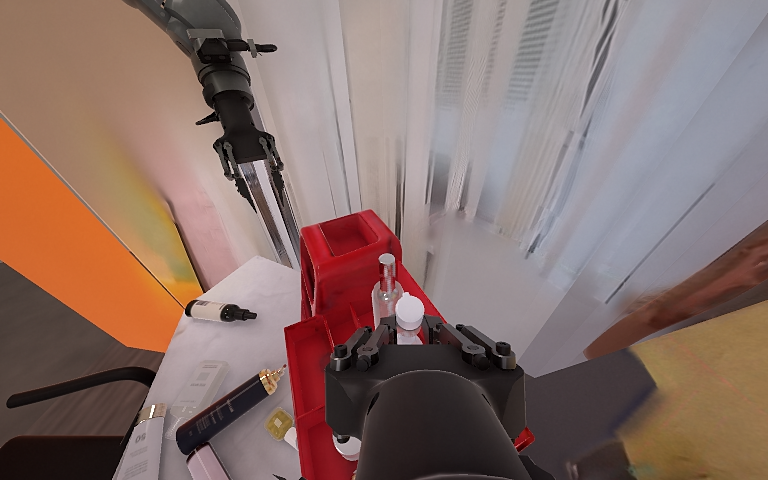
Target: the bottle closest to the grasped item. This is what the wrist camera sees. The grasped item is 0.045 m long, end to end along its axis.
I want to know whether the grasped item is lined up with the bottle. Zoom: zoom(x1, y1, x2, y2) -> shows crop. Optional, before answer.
zoom(350, 270, 450, 370)
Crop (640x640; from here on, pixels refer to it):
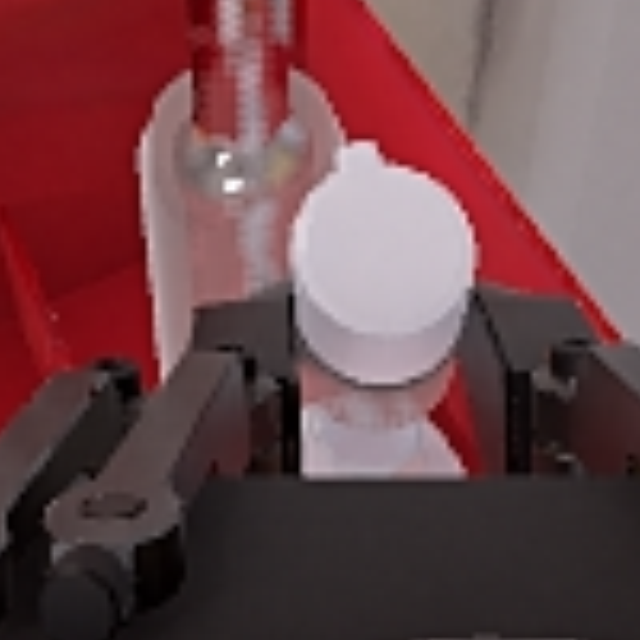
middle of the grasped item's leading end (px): (373, 348)
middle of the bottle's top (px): (366, 418)
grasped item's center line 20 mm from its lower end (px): (377, 306)
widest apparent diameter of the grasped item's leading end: 169 px
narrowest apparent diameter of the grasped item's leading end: 159 px
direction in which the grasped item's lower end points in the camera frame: [0.06, 0.59, 0.80]
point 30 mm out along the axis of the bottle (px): (372, 315)
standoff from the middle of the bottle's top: 0.025 m
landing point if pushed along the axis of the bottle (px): (367, 432)
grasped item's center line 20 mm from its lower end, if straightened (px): (377, 271)

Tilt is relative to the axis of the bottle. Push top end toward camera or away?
away

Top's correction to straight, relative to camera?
15° away from the camera.

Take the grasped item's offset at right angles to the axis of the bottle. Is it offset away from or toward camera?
Toward
